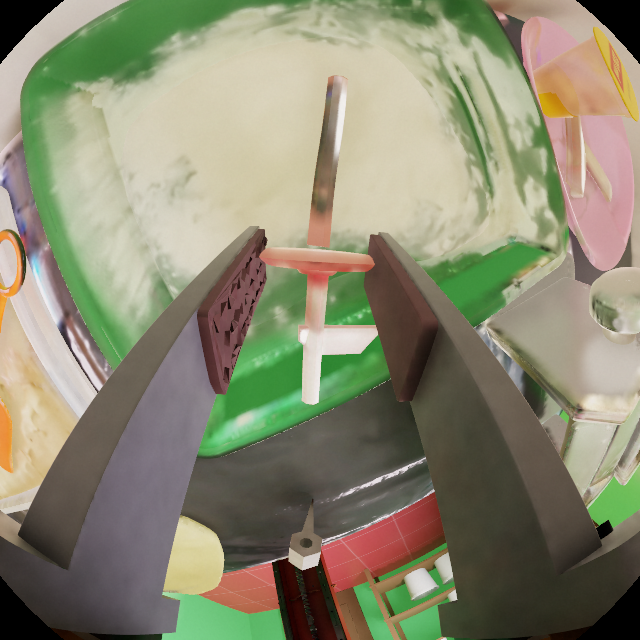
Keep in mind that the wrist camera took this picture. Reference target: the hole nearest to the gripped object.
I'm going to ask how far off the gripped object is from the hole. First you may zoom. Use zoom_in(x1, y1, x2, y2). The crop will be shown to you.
zoom_in(160, 260, 490, 590)
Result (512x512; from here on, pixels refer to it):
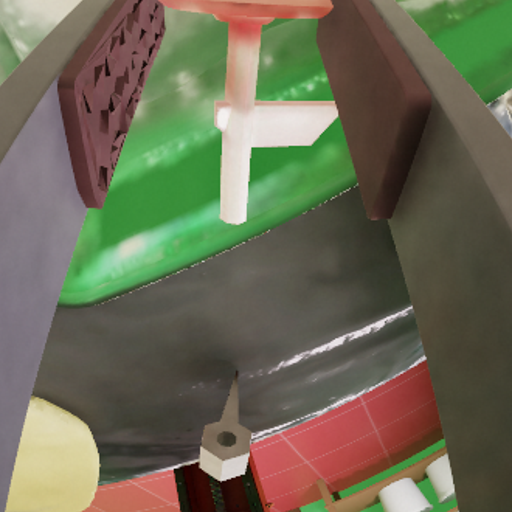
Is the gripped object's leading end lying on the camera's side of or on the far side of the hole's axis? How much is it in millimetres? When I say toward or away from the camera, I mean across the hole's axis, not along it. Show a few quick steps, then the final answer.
Leading end at (232, 217), hole at (226, 439)
Gap along the axis ≈ 117.6 mm
Pushed straight in, it lands at (212, 447)
Its miss has a component of 9.9 px towards the camera
Scale that way ≈ 1.92 px/mm
Offset = 9.9 / 1.92 = 5.2 mm
Answer: camera's side, 5.2 mm
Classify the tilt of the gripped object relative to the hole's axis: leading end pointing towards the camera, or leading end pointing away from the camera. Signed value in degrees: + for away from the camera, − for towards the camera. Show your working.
If it were straight, the gripped object would be seen about 58° from end-on
It's seen about 57° from end-on
Its rear end leans 58 - 57 = 1° towards the camera, so its leading end points away from the camera
Answer: +1
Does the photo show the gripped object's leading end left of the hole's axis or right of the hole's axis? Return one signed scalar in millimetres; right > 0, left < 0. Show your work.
Leading end at (232, 217), hole at (226, 439)
Gap along the axis ≈ 117.6 mm
Pushed straight in, it lands at (212, 447)
Its miss has a component of 13.5 px left
Scale that way ≈ 2.44 px/mm
Offset = 13.5 / 2.44 = 5.5 mm
Answer: -5.5
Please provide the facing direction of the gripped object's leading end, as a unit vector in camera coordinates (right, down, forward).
[-0.08, 0.96, 0.28]
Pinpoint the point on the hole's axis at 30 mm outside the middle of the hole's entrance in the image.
(231, 402)
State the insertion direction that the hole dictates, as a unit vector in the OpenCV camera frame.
[-0.09, 0.96, 0.26]
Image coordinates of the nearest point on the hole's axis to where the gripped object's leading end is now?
(255, 209)
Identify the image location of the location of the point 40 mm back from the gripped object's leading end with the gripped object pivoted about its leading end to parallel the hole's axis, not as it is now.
(247, 58)
